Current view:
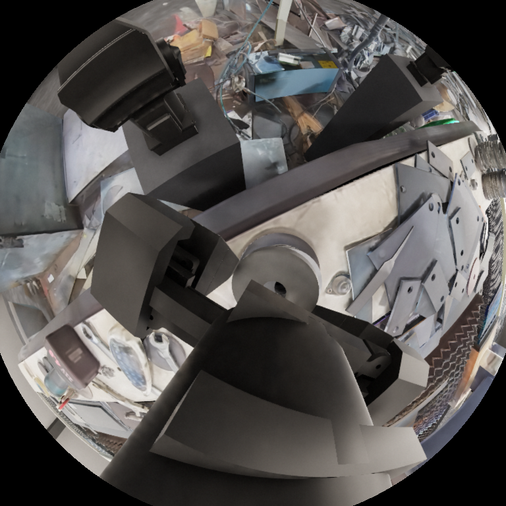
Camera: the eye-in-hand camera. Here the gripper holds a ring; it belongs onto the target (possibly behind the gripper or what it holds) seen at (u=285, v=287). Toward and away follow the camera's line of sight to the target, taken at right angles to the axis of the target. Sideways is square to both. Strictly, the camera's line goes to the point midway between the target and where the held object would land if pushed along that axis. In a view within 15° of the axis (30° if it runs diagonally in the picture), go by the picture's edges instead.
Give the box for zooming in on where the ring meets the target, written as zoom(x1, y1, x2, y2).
zoom(200, 170, 380, 350)
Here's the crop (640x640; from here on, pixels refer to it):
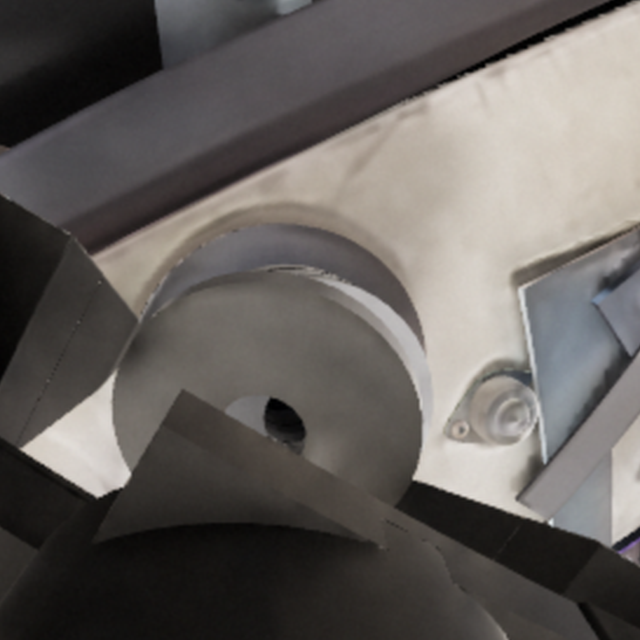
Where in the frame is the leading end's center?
(267,417)
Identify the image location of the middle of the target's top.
(303,416)
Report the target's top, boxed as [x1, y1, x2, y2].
[164, 278, 433, 538]
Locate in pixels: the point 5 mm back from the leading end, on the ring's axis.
(264,427)
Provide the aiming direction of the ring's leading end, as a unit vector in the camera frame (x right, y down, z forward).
[0.27, -0.33, 0.90]
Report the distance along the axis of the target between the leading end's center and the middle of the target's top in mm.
15.8 mm
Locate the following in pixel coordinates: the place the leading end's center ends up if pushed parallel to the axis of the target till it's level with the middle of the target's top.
(260,398)
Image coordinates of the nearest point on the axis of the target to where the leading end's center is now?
(315,437)
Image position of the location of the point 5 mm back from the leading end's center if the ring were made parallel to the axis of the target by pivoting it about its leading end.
(270,424)
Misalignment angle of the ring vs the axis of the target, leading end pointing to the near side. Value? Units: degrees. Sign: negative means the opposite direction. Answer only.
+3.2
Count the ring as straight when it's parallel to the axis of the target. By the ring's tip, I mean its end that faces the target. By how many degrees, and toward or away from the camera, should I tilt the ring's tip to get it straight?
3.2 degrees, away from the camera.
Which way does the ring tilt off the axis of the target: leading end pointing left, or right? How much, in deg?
20.0 degrees right
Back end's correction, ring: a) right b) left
a
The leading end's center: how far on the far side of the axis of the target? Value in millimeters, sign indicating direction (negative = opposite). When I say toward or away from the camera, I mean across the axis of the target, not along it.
-10.2
